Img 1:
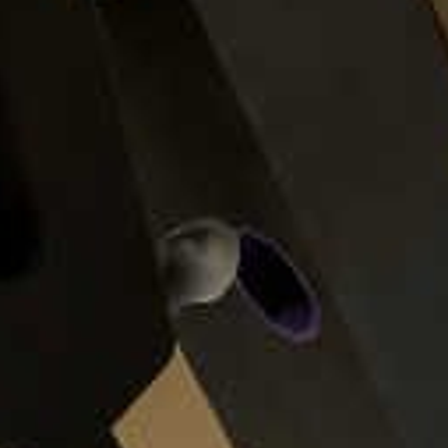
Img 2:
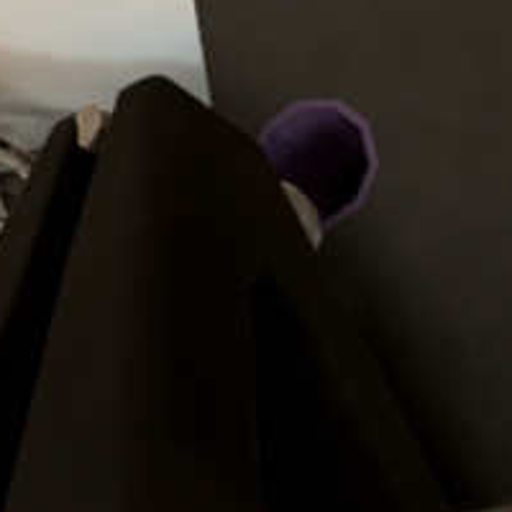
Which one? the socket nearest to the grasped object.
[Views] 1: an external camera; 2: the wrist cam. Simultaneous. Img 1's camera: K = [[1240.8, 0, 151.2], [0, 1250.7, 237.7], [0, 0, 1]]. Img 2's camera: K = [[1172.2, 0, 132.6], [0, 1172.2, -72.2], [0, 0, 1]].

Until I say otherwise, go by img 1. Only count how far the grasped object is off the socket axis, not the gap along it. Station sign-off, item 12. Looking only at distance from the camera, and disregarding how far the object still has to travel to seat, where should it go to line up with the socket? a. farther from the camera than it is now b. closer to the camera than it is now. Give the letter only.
a

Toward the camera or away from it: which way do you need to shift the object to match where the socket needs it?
Away

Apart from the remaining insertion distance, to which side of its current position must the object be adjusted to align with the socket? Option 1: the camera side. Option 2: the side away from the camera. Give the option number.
2

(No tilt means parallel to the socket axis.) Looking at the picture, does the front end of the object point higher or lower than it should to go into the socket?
higher

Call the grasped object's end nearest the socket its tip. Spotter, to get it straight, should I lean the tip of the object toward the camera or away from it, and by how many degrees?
Toward the camera, 6.6°

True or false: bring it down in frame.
True

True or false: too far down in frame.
False
